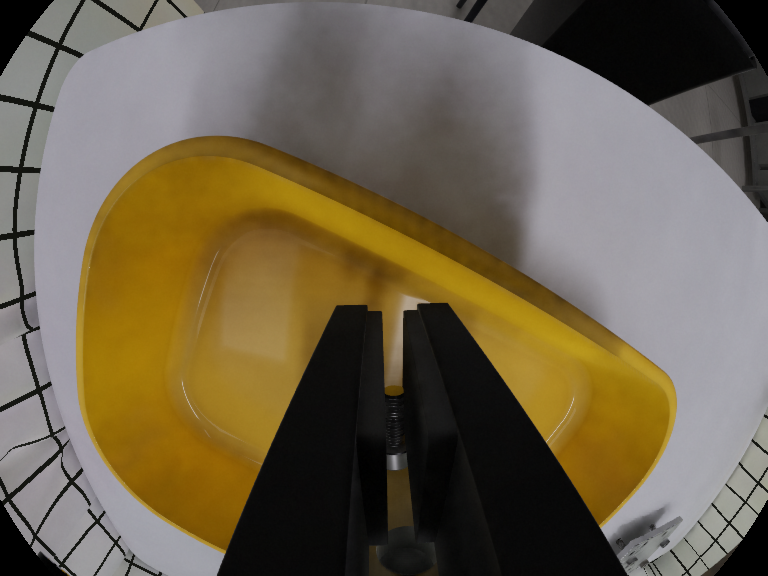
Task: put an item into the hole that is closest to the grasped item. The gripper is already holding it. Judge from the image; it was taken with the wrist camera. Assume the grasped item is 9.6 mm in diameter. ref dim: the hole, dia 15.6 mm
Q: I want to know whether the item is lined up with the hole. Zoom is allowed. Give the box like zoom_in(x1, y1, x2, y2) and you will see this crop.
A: zoom_in(240, 296, 520, 576)
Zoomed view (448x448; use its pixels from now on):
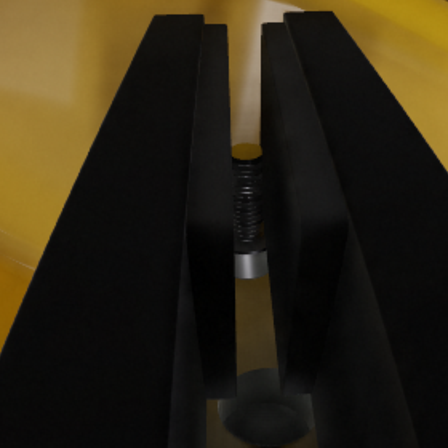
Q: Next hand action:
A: Move the item 5 mm to the right and 17 mm toward the viewer. Then guide it straight in.
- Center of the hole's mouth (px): (269, 405)
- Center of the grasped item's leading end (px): (246, 260)
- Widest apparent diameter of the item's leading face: 61 px
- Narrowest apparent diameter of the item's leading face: 39 px
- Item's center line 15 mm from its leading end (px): (246, 185)
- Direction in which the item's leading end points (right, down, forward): [0.02, 0.98, 0.18]
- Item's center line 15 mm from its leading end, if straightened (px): (248, 185)
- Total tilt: 1°
